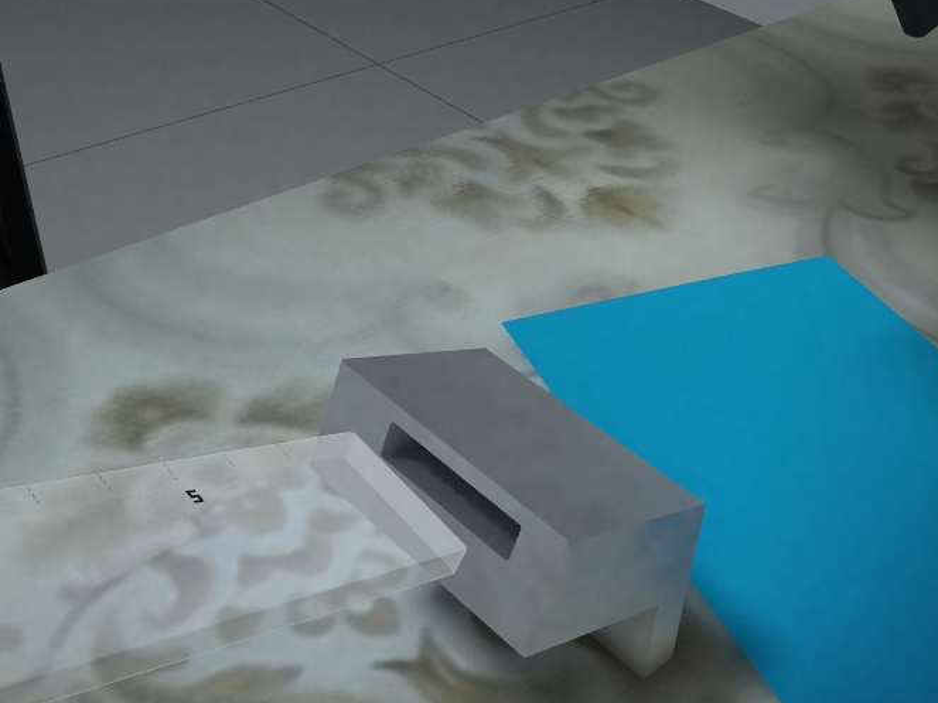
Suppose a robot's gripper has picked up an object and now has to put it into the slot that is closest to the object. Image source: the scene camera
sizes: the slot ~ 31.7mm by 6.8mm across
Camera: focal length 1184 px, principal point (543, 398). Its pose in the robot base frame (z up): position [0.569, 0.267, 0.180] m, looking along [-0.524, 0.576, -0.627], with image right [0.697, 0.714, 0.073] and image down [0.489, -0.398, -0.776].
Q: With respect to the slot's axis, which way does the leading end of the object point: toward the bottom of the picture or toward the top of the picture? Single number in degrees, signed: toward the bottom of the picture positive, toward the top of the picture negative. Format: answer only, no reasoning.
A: -1
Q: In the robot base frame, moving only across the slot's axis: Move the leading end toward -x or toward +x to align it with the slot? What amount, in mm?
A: 3.3 mm +x
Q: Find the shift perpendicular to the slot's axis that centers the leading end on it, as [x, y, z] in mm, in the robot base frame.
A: [3.3, 1.2, 3.0]
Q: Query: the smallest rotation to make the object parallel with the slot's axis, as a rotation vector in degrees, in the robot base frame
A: [0, -1, -1]
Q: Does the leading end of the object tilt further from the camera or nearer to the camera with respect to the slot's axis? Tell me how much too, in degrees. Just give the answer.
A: 1 deg further
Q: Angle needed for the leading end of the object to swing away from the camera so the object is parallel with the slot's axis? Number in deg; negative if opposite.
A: -1
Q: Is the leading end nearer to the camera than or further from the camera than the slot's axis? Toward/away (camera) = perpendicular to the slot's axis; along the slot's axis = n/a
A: Further
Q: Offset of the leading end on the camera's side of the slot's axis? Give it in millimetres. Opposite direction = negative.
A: -4.6
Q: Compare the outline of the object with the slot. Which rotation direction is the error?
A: Clockwise
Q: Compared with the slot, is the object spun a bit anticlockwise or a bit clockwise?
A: clockwise
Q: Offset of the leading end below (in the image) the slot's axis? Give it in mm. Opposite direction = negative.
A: 0.3
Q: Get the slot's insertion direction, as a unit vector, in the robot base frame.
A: [0.00, 0.93, -0.37]
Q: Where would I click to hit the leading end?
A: (404, 499)
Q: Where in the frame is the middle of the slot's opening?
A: (447, 488)
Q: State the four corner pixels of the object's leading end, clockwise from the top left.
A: (353, 429), (470, 549), (457, 574), (343, 454)
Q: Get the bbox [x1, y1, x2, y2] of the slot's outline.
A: [379, 420, 522, 562]
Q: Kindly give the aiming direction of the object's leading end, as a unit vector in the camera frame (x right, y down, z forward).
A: [0.62, -0.10, 0.78]
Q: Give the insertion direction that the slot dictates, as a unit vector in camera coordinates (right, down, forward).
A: [0.64, -0.08, 0.77]
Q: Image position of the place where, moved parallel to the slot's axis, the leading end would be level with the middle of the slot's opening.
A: (428, 494)
